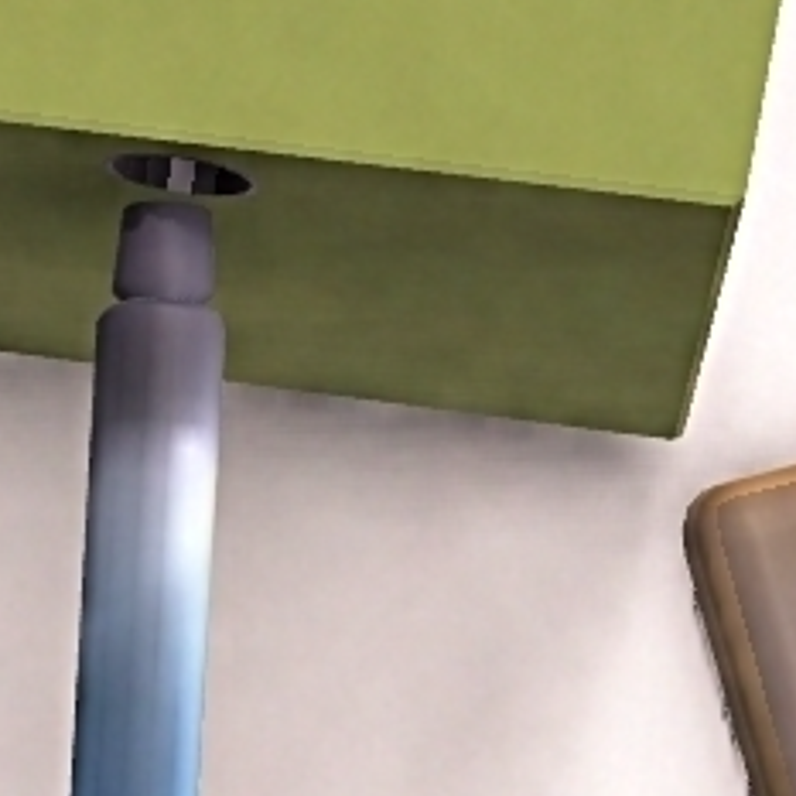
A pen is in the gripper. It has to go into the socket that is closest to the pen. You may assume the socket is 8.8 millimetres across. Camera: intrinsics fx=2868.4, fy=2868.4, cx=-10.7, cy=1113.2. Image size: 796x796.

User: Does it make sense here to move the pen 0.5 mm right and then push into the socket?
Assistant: No. Tilt the pen's tail end 6° left and 4° away from the camera, pivoting on its leading end. Then make that move, and slide it straight in.
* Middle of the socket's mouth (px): (181, 176)
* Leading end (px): (167, 213)
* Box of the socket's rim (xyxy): [113, 156, 250, 195]
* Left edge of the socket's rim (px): (111, 164)
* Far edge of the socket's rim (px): (179, 191)
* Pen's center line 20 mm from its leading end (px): (149, 534)
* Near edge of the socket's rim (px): (184, 159)
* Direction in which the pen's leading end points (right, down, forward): [0.06, -1.00, -0.03]
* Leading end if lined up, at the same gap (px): (175, 213)
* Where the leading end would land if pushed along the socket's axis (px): (173, 175)
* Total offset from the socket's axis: 0.6 mm
